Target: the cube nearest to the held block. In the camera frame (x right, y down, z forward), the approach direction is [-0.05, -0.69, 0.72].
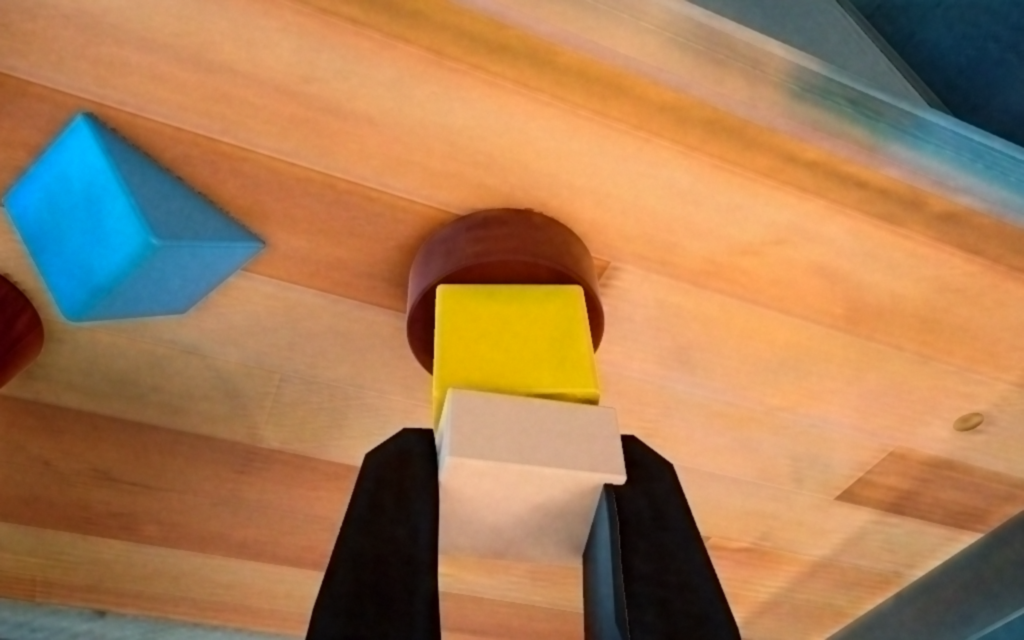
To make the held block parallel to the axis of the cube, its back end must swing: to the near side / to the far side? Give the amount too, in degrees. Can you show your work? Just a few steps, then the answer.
If it were straight, the held block would be seen about 53° from end-on
It's seen about 54° from end-on
Its back end leans 54 - 53 = 1° to the far side, so its leading end points to the near side
=> Near side, 1°

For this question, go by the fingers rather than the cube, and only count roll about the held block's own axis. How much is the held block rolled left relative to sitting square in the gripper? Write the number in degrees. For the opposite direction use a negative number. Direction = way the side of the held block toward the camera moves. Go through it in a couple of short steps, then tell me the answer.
Across its leading end, its midline runs from (435, 437) to (593, 456)
Square in the fingers, that would run from (434, 444) to (595, 449)
So it's rolled about 8° right
=> -8

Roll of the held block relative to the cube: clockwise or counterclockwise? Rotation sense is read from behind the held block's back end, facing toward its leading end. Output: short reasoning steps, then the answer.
Across its leading end, its midline runs from (435, 437) to (593, 456)
Matched to the cube, that would run from (434, 446) to (595, 448)
So it's rolled about 10° clockwise
=> Clockwise

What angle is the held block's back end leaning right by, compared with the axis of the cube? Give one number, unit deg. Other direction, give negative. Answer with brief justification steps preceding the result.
Leading end at (515, 447)
10 mm back along its center line: (516, 496)
If it were straight, that would be at (518, 495)
The difference has a component of 1.6 px left
At about 6.03 px/mm, that's 1.6 / 6.03 = 0.3 mm
Its back end leans asin(0.3 / 10) = 2° that way, so its leading end points right
=> -2

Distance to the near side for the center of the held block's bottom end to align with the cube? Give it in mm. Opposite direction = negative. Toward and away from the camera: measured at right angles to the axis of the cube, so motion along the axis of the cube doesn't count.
-1.9
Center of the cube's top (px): (513, 445)
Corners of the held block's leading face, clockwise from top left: (448, 384), (617, 406), (571, 499), (423, 483)
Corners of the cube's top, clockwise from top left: (431, 393), (603, 392), (584, 490), (434, 492)
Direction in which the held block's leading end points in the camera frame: [-0.02, -0.70, 0.71]
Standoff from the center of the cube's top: 1.8 mm
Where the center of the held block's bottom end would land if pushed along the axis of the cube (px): (514, 439)
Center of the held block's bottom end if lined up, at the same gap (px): (514, 453)
